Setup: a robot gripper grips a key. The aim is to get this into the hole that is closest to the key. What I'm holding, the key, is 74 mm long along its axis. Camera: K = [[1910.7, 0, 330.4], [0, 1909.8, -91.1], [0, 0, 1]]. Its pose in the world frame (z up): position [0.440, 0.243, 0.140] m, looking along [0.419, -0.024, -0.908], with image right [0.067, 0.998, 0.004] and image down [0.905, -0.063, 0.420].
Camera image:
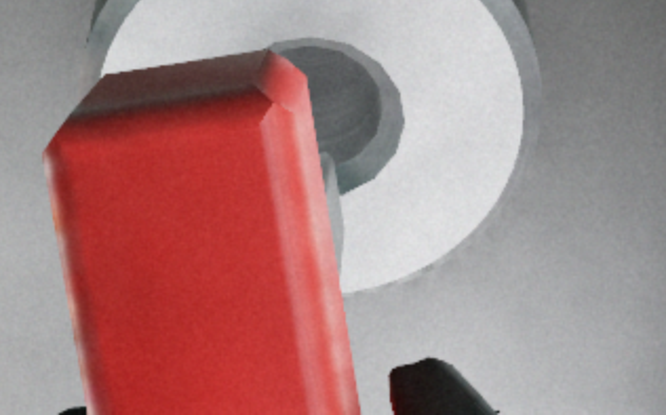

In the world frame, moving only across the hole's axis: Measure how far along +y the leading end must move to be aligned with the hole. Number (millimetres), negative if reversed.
2
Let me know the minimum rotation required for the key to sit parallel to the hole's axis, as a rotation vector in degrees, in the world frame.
[-1, 20, 0]
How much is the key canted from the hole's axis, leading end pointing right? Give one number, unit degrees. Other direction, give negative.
2
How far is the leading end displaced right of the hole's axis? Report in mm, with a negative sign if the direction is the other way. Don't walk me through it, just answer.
-1
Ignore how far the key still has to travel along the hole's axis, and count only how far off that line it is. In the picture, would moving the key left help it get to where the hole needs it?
No
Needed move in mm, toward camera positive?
5 mm
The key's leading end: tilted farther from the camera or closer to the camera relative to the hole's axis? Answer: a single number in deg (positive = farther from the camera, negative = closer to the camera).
20
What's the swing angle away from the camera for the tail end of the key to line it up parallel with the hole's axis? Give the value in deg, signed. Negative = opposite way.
20
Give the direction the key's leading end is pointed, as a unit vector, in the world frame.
[0.34, 0.01, -0.94]
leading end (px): (296,198)
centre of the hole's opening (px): (310,119)
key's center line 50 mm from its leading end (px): (259,375)
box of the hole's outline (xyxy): [222, 43, 397, 193]
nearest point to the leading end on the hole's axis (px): (309,150)
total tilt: 20°
